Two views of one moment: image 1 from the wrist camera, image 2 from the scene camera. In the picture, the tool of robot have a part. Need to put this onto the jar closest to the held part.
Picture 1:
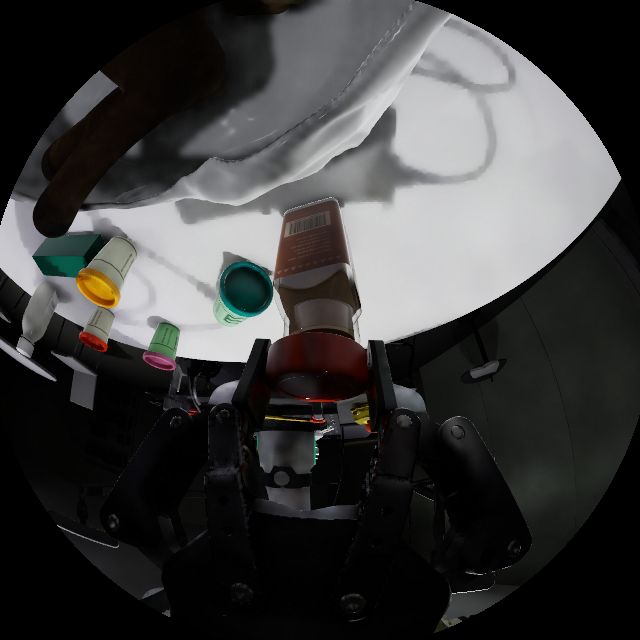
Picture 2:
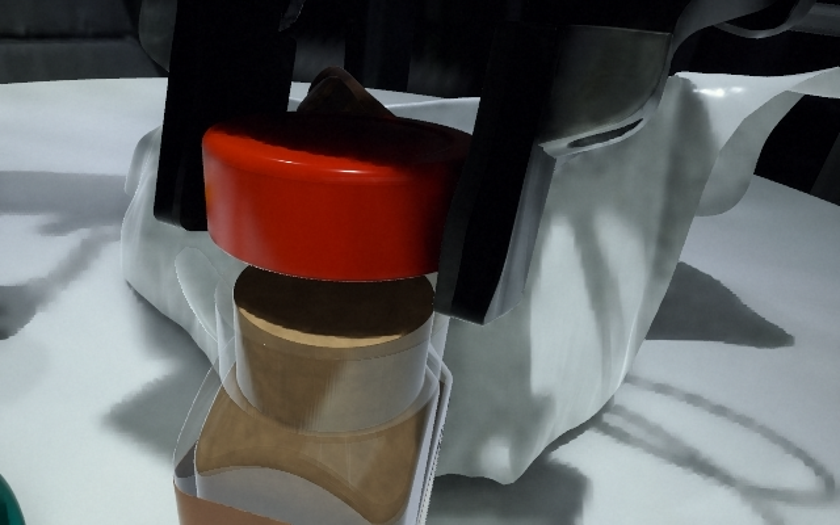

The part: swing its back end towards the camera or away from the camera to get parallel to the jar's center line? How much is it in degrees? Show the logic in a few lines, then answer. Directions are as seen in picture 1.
If it were straight, the part would be seen about 66° from end-on
It's seen about 64° from end-on
Its back end leans 66 - 64 = 2° towards the camera, so its leading end points away from the camera
Final answer: away, 2°
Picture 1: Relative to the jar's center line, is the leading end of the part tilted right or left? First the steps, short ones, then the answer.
Leading end at (317, 357)
10 mm back along its center line: (316, 378)
If it were straight, that would be at (318, 378)
The difference has a component of 1.6 px left
At about 2.32 px/mm, that's 1.6 / 2.32 = 0.7 mm
Its back end leans asin(0.7 / 10) = 4° that way, so its leading end points right
Final answer: right
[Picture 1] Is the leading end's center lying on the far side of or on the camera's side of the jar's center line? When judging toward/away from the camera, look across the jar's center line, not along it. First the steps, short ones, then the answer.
Picture 1: leading end at (317, 357), jar at (321, 345)
Picture 2: leading end at (349, 224), jar at (337, 286)
Let g be the gap along the axis, d the offset away from picture 1's camera, and s the offset to the right in picture 1
s ≈ -2.2 mm
In picture 1 it looks 5.3 mm out along the axis: 0.89 g + 0.45 d = 5.3
In picture 2 it looks 10.6 mm out along the axis: 0.85 g - 0.42 d - 0.3 s = 10.6
Solving: g = 8.9 mm, d = -5.7 mm
Final answer: camera's side
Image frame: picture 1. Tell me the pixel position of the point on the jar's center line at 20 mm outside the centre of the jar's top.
(323, 384)
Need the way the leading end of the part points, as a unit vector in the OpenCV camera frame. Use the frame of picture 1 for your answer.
[0.04, -0.81, 0.58]
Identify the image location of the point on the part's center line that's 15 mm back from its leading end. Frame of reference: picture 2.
(352, 134)
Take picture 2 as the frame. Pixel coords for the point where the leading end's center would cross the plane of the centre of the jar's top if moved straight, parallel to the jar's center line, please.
(346, 269)
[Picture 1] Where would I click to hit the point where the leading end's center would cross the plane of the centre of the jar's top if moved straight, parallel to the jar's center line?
(316, 340)
